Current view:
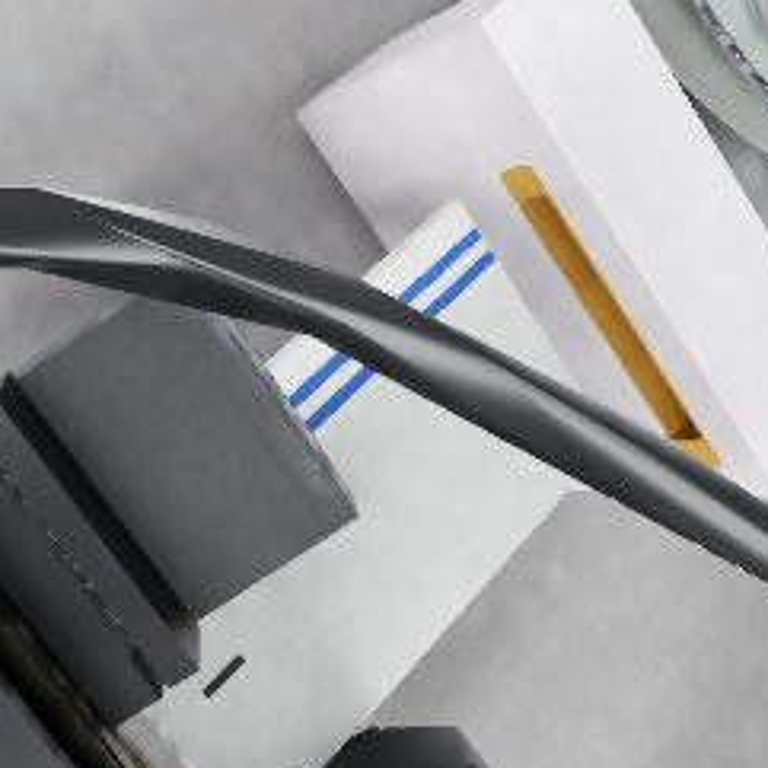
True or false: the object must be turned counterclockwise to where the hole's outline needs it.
True
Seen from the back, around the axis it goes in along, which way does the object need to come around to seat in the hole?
Counterclockwise
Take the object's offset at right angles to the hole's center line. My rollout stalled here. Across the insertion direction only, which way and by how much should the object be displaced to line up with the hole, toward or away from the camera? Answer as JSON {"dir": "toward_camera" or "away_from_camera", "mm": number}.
{"dir": "away_from_camera", "mm": 7.8}
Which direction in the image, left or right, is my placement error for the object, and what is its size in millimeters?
Left, 10.7 mm
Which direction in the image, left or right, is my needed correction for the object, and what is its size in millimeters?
Right, 10.7 mm
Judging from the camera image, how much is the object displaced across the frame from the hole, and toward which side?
10.7 mm toward the left
